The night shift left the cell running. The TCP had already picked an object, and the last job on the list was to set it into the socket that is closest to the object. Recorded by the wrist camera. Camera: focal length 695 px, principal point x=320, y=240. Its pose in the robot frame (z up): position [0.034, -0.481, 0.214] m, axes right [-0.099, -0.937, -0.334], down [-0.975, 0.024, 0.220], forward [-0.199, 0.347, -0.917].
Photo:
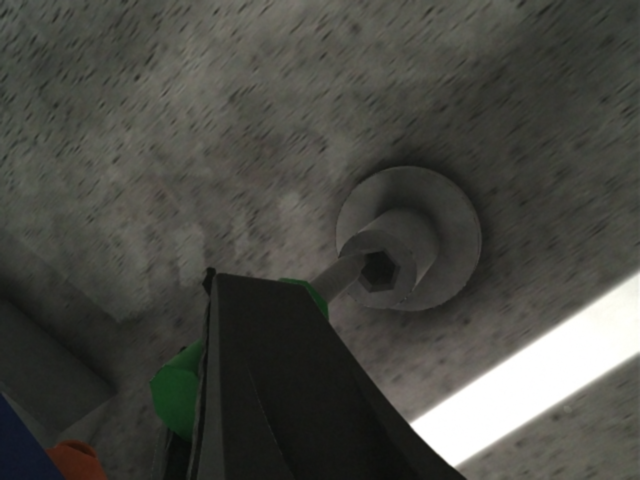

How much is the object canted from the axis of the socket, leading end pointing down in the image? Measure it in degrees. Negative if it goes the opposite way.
-9
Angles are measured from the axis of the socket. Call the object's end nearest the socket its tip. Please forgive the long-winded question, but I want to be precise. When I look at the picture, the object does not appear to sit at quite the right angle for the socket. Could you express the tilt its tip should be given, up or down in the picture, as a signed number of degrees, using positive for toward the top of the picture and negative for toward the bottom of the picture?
-9°
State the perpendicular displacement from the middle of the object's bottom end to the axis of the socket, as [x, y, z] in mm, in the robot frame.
[-4.2, -3.0, 0.0]
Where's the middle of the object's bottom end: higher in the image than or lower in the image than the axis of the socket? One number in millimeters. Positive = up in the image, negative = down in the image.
3.9
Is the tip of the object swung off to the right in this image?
Yes.
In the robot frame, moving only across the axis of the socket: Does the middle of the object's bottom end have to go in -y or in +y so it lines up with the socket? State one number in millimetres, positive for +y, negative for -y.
-3.0
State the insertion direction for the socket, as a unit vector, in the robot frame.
[0.00, 0.00, -1.00]
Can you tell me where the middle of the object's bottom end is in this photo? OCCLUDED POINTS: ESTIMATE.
x=359, y=258
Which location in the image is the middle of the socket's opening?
x=376, y=270
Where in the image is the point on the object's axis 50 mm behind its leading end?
x=253, y=348
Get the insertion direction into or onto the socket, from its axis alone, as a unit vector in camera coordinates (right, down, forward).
[0.33, -0.22, 0.92]
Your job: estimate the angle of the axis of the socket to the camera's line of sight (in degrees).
22°
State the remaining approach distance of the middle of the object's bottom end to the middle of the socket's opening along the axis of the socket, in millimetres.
4.2 mm
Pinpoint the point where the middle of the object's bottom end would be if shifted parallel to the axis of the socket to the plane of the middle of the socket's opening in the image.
x=364, y=254
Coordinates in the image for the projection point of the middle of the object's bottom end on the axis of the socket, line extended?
x=372, y=274
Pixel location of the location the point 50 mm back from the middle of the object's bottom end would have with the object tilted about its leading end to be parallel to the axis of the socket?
x=288, y=321
